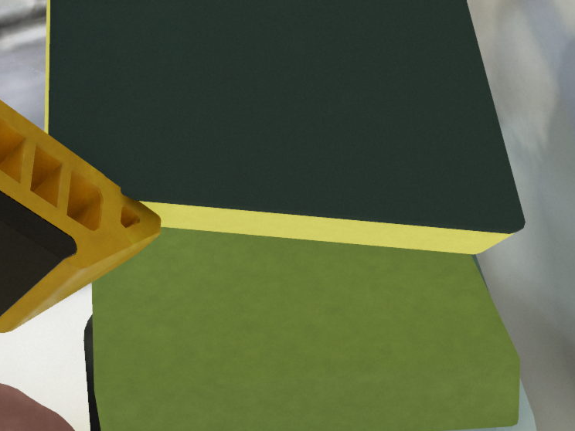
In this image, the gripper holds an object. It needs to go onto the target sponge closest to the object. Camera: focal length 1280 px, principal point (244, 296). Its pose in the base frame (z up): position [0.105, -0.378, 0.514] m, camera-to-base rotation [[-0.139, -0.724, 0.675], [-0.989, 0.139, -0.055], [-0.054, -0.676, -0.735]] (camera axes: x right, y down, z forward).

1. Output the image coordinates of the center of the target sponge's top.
(285, 280)
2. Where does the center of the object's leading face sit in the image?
(254, 118)
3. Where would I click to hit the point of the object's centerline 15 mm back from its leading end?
(259, 79)
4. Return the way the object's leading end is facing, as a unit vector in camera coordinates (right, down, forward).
[-0.08, 0.50, 0.86]
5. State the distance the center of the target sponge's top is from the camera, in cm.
34.4 cm
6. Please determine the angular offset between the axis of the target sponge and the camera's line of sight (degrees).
43°
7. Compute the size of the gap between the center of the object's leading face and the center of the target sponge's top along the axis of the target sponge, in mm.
49 mm
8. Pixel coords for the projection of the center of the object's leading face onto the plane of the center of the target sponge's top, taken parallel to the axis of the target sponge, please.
(263, 256)
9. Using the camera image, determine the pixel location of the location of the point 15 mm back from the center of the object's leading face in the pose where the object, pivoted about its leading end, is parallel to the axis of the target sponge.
(251, 69)
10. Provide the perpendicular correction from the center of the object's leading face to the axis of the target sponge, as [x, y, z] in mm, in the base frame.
[-10.0, -4.6, 0.0]
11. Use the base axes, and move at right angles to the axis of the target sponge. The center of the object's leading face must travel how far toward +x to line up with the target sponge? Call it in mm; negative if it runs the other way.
-10
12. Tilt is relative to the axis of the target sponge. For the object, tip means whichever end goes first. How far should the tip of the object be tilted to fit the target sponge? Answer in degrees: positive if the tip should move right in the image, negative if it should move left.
+7°
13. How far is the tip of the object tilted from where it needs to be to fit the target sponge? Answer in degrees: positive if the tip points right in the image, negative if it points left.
-7°
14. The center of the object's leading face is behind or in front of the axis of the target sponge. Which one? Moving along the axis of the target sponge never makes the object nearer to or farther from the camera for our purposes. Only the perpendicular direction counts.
Behind
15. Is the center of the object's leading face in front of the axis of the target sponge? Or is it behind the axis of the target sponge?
Behind
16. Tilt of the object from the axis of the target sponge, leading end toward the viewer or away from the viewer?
Away
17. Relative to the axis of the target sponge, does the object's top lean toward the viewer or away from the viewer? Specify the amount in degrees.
Toward, 12°
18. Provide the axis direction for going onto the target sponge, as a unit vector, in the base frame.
[0.00, 0.00, -1.00]
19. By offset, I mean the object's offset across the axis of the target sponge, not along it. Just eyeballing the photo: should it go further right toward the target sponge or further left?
It should go further right.
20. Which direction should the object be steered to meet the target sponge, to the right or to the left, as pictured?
It should be steered to the right.
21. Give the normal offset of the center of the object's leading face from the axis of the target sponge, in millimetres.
11 mm
